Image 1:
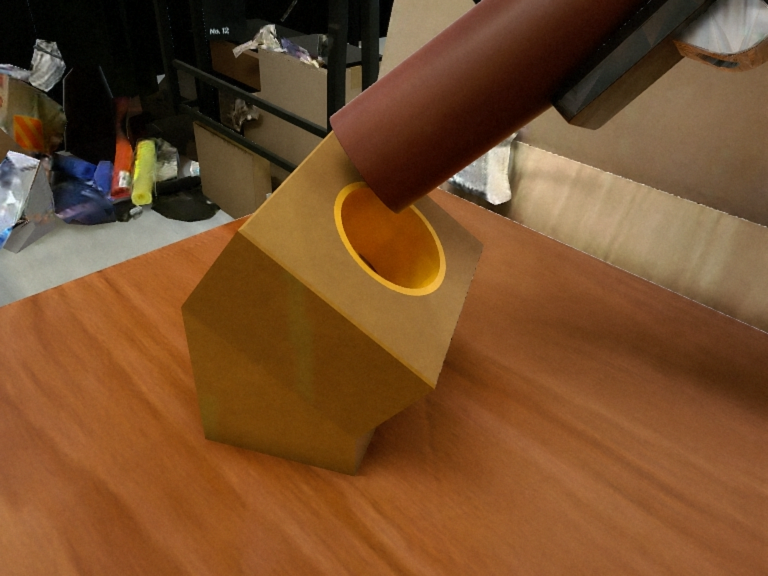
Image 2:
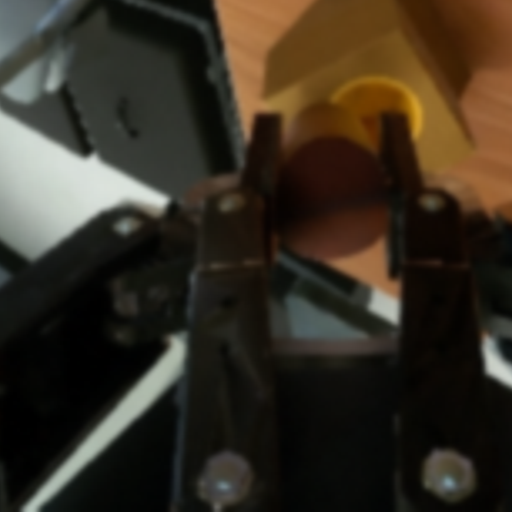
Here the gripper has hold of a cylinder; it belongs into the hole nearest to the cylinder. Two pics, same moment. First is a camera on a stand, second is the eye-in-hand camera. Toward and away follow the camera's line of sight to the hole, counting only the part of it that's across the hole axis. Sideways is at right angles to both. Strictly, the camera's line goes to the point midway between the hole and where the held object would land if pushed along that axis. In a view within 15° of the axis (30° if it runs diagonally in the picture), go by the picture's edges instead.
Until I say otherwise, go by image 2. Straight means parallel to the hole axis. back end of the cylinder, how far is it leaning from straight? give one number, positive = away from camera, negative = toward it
-27.1°
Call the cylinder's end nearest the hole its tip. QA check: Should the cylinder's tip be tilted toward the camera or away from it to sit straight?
The tip should be tilted 27.1° toward the camera.
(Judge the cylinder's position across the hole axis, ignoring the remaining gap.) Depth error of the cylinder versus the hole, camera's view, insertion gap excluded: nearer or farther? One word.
farther
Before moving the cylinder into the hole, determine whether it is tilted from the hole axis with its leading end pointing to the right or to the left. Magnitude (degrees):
Left, 2.6°
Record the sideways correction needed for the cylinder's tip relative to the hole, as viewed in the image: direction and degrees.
Right, 2.6°
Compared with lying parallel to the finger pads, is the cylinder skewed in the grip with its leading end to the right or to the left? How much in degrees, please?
Left, 1.4°
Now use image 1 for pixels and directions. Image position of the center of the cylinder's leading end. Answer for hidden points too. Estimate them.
[365, 166]
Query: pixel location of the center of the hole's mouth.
[392, 236]
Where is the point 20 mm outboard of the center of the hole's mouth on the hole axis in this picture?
[446, 184]
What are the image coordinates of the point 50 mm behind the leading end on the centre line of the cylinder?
[553, 28]
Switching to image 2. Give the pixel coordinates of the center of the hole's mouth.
[372, 120]
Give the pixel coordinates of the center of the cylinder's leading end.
[325, 145]
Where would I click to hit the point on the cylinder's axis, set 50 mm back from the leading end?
[330, 182]
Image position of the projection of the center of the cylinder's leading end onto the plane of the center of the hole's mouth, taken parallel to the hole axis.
[324, 131]
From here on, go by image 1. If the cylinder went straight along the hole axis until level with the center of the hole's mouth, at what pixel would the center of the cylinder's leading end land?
[349, 184]
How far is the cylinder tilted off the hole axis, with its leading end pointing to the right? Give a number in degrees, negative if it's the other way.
-11.0
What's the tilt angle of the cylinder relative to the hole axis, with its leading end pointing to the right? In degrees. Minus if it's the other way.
-11.0
